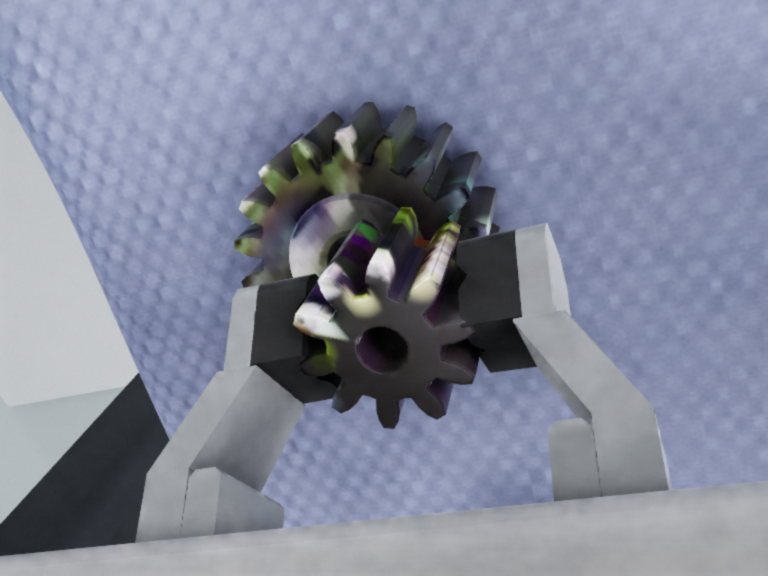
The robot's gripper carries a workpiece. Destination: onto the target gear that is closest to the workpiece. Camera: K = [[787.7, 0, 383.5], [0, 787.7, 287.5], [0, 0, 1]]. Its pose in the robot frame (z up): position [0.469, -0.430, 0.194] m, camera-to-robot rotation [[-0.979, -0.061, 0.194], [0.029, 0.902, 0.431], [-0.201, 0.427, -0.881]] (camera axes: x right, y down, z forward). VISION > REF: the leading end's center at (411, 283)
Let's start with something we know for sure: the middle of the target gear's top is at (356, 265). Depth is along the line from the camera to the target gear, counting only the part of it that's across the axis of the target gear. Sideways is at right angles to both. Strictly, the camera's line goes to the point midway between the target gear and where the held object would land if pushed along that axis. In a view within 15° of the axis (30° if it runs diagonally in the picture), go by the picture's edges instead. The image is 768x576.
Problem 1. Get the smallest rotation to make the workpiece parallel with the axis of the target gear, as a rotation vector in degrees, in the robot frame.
[0, -1, 0]

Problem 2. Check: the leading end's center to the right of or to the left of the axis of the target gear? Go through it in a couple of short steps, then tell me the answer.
Leading end at (411, 283), target gear at (356, 265)
Gap along the axis ≈ 2.5 mm
Pushed straight on, it lands at (413, 277)
Its miss has a component of 56.9 px right
Scale that way ≈ 5.31 px/mm
Offset = 56.9 / 5.31 = 10.7 mm
So: right

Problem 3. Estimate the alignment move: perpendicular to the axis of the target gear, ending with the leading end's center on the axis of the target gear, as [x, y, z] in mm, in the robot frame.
[11.0, -1.8, 0.0]

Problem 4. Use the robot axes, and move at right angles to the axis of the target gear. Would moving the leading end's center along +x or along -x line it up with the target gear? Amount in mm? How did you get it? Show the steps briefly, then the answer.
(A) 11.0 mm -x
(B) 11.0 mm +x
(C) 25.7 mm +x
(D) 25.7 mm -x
Move right ≈ -10.7 mm, along [-0.90, 0.43, 0.00]
Move to the far side ≈ 3.1 mm, along [0.43, 0.90, 0.00]
x: -10.7 × -0.9 + 3.1 × 0.43 = 11.0 mm
So: B

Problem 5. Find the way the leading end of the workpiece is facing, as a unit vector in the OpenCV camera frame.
[0.21, -0.42, 0.88]

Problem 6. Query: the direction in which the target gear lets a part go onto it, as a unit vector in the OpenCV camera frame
[0.20, -0.43, 0.88]

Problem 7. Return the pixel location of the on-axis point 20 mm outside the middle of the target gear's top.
(328, 313)

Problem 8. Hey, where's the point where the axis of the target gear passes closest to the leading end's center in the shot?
(352, 271)
